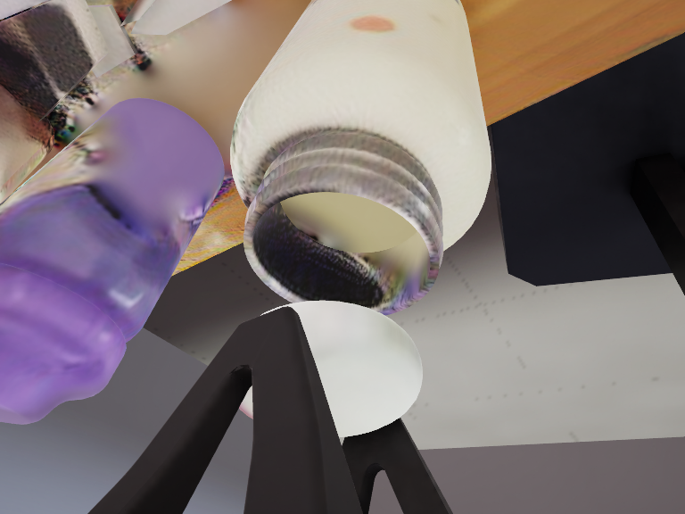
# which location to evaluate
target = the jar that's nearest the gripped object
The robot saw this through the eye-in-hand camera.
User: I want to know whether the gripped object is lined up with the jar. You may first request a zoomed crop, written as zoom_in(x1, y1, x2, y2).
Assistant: zoom_in(140, 60, 490, 410)
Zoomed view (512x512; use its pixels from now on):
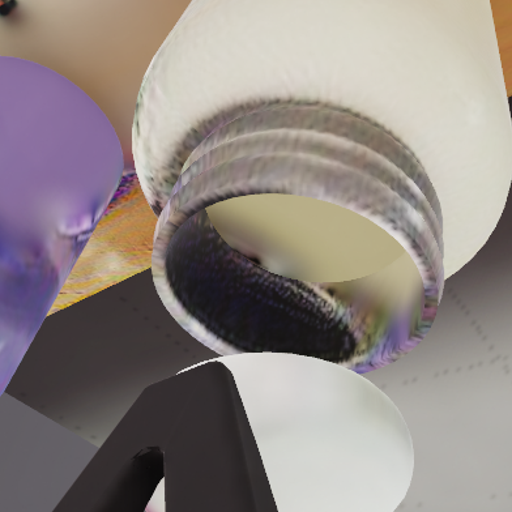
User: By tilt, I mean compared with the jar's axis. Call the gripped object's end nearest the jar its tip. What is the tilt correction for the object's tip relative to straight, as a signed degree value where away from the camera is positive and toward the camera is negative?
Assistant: -7°
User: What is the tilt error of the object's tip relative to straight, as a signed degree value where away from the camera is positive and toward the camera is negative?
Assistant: +7°
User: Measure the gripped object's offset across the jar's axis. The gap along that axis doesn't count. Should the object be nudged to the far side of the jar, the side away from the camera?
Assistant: No
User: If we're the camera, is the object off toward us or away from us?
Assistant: away from us
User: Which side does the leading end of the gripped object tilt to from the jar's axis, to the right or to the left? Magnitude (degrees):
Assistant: Left, 8°
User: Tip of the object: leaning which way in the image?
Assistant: Left
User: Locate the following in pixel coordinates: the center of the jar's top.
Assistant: (291, 297)
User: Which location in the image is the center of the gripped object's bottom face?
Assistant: (271, 426)
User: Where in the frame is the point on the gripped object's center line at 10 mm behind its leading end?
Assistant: (269, 475)
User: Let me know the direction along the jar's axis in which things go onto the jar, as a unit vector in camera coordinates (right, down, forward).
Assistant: [0.15, -0.74, 0.66]
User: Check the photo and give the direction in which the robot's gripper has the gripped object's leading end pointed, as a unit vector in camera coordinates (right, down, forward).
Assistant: [0.00, -0.68, 0.73]
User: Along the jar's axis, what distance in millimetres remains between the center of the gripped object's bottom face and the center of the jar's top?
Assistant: 10 mm
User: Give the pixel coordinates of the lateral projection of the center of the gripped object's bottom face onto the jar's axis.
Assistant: (281, 347)
